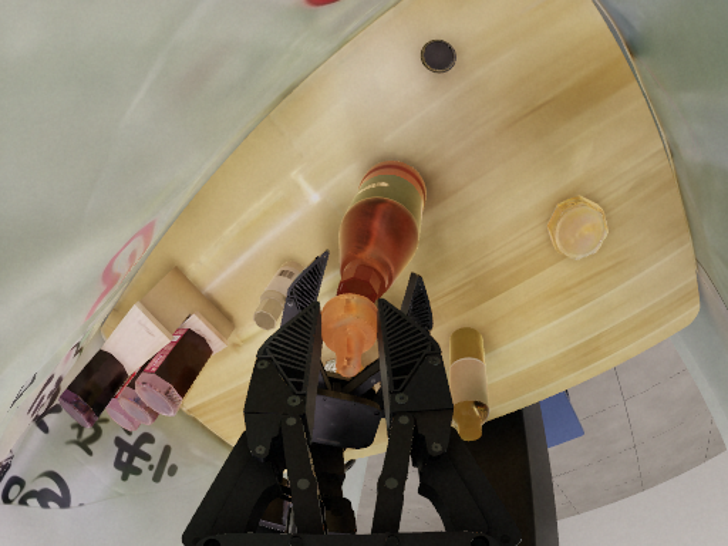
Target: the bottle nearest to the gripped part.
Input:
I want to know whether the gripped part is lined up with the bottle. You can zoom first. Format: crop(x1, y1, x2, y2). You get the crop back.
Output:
crop(250, 280, 420, 450)
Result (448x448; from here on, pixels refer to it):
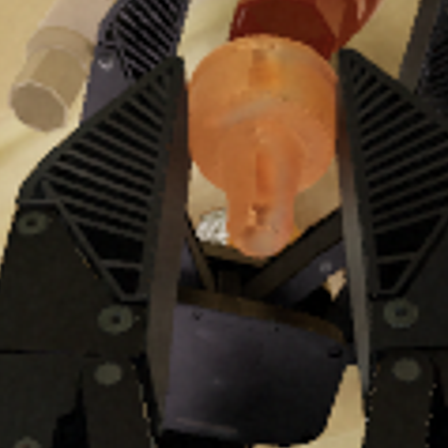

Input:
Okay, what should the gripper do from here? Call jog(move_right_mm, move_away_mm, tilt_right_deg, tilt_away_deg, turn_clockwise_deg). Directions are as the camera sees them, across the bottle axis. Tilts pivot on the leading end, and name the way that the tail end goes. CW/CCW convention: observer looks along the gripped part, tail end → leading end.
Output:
jog(-0.5, -2.3, -11, 4, 0)

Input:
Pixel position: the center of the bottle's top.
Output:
[281, 38]

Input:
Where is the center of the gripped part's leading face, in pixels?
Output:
[263, 97]

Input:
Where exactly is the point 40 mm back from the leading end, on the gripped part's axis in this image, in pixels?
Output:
[260, 235]

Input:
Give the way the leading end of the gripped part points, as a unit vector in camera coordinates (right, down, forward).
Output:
[-0.02, -0.51, 0.86]

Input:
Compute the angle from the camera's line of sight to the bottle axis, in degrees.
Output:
37°

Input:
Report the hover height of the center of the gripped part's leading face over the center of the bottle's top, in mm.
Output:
18.3 mm

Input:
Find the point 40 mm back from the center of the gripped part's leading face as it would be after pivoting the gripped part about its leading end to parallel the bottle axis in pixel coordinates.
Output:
[216, 236]

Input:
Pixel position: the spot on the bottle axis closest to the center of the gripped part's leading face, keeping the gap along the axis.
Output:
[264, 89]

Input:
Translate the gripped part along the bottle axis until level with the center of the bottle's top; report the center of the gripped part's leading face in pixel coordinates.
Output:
[280, 47]
